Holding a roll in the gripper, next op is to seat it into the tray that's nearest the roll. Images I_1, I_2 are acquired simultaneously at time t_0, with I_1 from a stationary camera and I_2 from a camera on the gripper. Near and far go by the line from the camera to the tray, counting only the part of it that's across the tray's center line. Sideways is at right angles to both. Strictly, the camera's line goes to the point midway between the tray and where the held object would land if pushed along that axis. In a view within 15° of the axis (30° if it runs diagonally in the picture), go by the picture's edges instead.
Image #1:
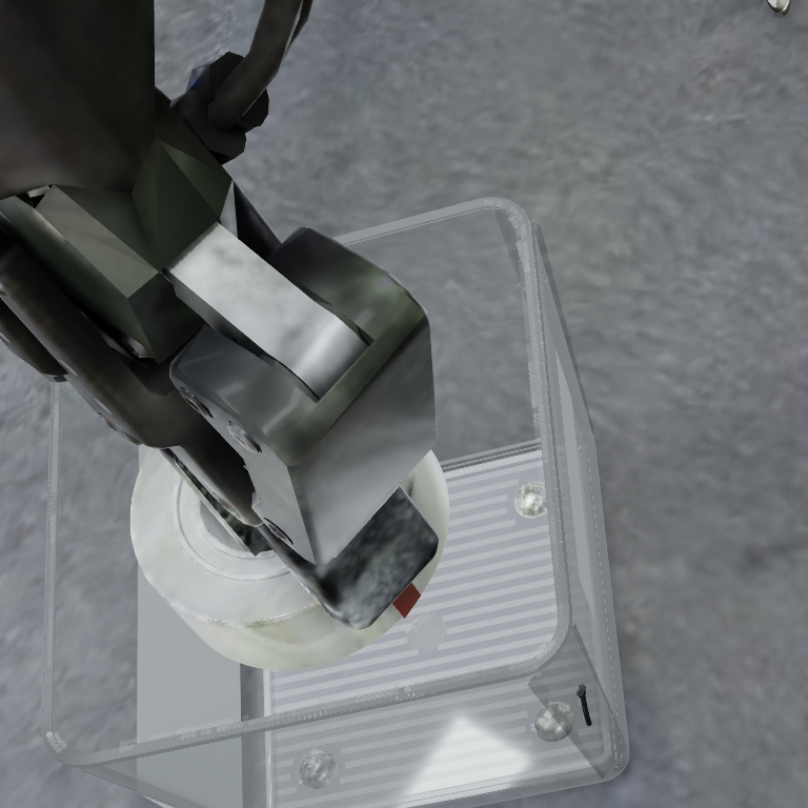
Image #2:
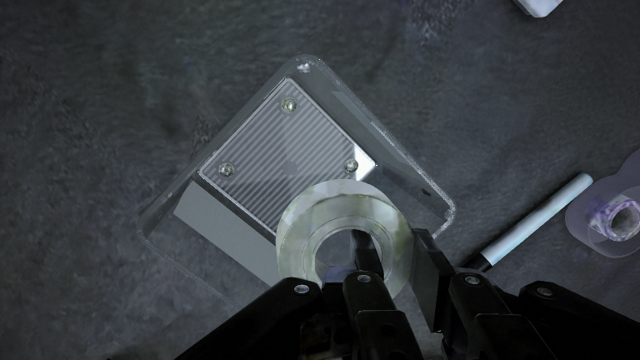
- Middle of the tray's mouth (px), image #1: [289, 471]
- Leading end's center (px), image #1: [311, 536]
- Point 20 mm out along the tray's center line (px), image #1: [245, 420]
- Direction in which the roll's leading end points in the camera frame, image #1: [0.34, 0.50, 0.79]
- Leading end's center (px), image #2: [339, 238]
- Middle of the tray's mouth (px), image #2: [305, 221]
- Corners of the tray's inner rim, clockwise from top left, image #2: [303, 52], [457, 212], [306, 352], [134, 231]
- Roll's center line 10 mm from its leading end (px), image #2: [344, 249]
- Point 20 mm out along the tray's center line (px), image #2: [311, 244]
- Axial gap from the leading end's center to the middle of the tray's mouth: 2.0 mm
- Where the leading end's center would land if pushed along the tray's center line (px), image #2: [338, 236]
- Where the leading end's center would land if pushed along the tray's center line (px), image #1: [315, 541]

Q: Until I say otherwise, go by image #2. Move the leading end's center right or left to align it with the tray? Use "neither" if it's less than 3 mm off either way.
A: Left

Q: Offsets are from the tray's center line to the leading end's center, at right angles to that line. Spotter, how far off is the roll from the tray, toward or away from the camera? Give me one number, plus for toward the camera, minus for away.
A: -12.1 mm

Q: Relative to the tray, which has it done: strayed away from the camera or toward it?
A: away

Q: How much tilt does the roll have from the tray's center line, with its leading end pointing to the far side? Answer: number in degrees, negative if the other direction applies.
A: 1

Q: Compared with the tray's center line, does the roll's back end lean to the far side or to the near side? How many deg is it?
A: 1° to the near side

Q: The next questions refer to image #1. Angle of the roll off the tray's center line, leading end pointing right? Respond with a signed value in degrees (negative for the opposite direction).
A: -1
